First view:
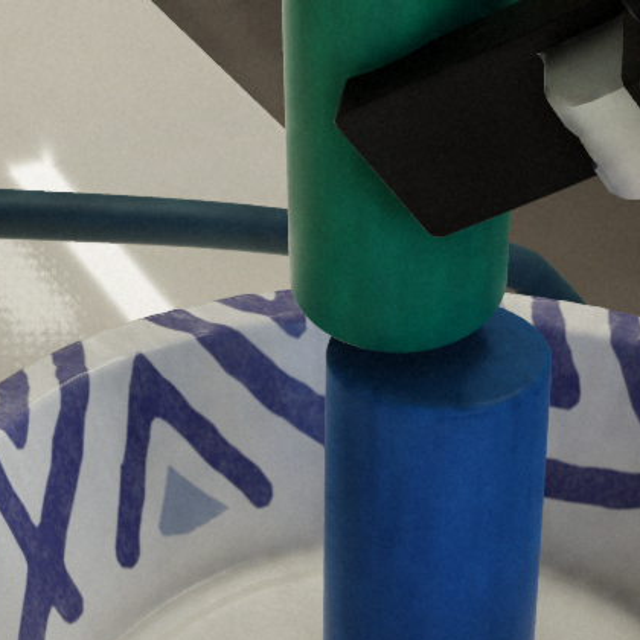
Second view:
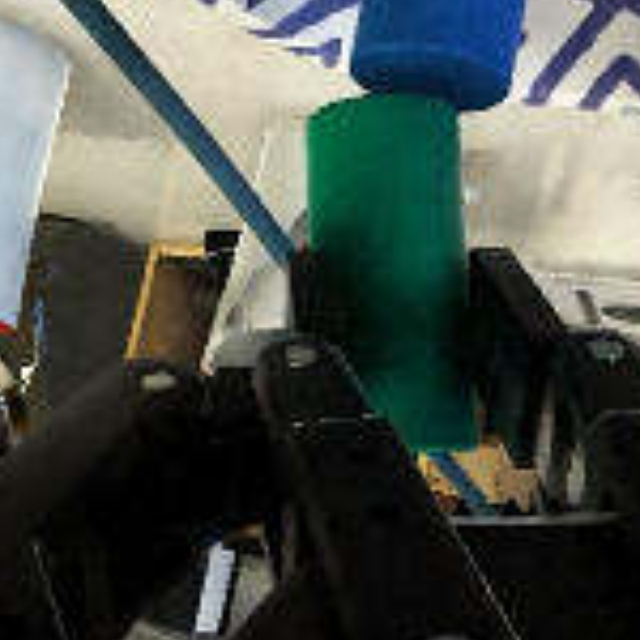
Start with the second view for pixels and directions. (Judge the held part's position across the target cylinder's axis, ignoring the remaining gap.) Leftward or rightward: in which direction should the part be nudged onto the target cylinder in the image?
Rightward
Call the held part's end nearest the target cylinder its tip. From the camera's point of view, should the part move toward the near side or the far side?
Toward the near side.
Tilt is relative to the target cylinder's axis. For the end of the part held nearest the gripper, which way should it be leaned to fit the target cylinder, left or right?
left
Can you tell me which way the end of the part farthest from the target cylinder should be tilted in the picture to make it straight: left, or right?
Left
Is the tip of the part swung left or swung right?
It's swung left.
